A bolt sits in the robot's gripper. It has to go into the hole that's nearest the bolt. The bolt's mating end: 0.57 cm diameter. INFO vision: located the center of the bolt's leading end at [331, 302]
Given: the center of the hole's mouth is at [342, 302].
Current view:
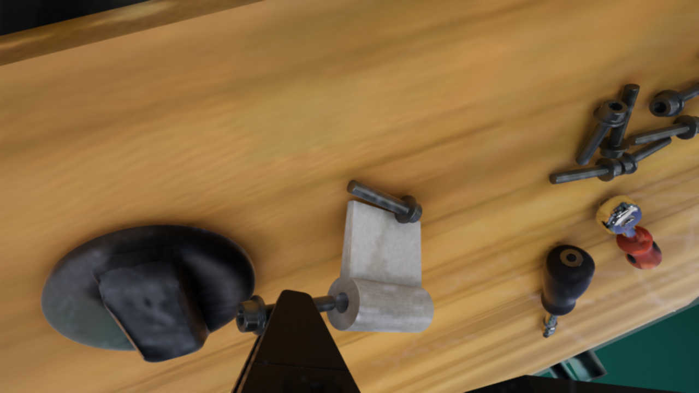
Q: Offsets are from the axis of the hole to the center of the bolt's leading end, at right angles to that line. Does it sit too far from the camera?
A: Yes.
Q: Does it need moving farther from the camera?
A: No.
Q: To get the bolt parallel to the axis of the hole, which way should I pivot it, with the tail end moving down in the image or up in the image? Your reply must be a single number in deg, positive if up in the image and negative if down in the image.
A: 11
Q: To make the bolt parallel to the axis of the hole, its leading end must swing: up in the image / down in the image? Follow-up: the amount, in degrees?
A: down, 11°
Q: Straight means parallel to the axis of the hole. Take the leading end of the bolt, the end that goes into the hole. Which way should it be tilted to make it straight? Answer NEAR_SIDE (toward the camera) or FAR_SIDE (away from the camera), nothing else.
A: FAR_SIDE
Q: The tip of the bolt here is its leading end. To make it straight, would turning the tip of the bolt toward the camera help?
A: No
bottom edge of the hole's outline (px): [341, 313]
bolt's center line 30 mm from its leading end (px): [259, 314]
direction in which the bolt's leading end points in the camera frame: [0.78, 0.04, 0.62]
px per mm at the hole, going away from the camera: 1.7
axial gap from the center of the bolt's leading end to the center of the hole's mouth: 2 mm
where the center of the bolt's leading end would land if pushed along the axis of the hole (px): [335, 302]
